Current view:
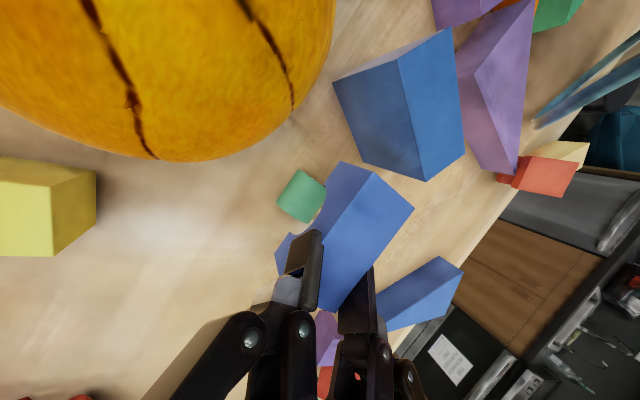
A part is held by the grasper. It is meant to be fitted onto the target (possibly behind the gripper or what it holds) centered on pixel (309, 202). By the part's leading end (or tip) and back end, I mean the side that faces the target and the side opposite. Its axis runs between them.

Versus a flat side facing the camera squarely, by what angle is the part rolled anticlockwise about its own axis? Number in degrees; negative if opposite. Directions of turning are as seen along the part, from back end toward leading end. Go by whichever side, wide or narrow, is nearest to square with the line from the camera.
15
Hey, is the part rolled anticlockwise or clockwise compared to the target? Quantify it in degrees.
1° clockwise
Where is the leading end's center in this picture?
(326, 220)
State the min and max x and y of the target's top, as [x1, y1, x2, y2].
[292, 183, 326, 222]
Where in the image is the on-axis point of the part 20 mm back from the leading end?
(338, 233)
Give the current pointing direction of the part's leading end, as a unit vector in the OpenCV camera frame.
[-0.33, -0.31, 0.89]
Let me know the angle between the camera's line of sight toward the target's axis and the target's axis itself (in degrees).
29
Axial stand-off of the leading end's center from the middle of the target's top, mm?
34.4 mm
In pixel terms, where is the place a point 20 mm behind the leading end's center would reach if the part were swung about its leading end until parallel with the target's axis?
(340, 234)
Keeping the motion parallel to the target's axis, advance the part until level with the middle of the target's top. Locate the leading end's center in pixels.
(309, 202)
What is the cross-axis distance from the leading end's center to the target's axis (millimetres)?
0.1
